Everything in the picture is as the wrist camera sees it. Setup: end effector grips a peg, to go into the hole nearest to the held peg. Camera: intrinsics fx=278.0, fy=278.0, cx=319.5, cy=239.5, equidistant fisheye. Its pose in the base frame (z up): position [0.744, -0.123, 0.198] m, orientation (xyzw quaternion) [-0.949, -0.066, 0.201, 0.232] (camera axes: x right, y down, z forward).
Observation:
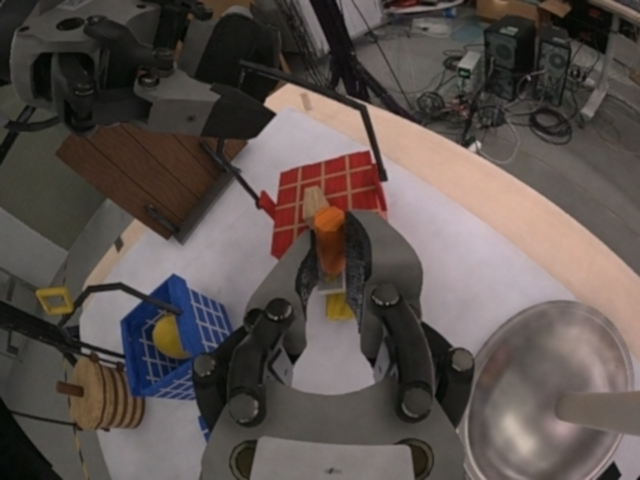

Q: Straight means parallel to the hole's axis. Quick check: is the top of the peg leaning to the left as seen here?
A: No.
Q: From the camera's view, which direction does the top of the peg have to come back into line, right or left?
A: Left
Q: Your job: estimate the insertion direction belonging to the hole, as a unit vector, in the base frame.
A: [0.00, 0.00, -1.00]
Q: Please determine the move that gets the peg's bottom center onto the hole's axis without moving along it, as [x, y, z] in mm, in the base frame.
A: [-3.0, -0.7, 0.0]
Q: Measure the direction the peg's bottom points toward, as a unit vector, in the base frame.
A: [-0.26, -0.07, -0.96]
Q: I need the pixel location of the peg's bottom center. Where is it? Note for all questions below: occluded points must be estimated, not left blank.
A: [334, 274]
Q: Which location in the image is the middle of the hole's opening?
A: [330, 275]
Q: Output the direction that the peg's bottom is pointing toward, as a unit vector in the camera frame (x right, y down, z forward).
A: [0.08, 0.50, 0.86]
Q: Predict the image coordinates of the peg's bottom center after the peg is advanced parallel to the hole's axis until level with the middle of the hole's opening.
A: [334, 275]
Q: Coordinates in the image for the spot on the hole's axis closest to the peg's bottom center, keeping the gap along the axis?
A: [329, 275]
